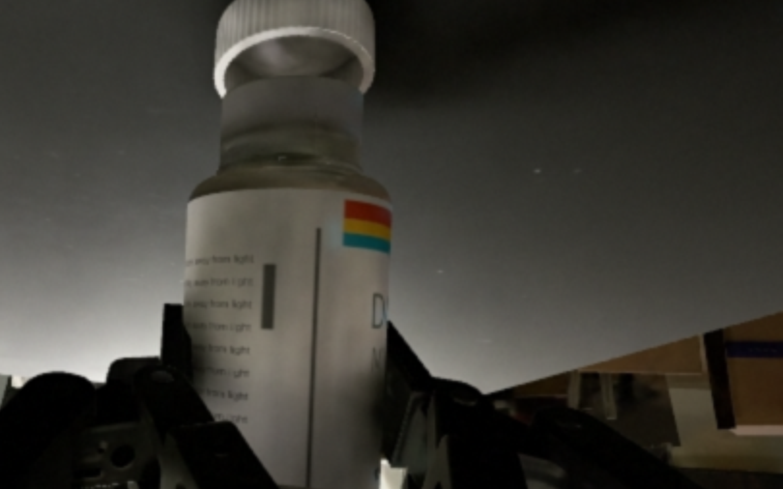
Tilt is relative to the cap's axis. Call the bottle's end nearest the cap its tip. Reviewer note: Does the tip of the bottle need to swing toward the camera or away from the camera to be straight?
The tip needs to swing 13° away from the camera.
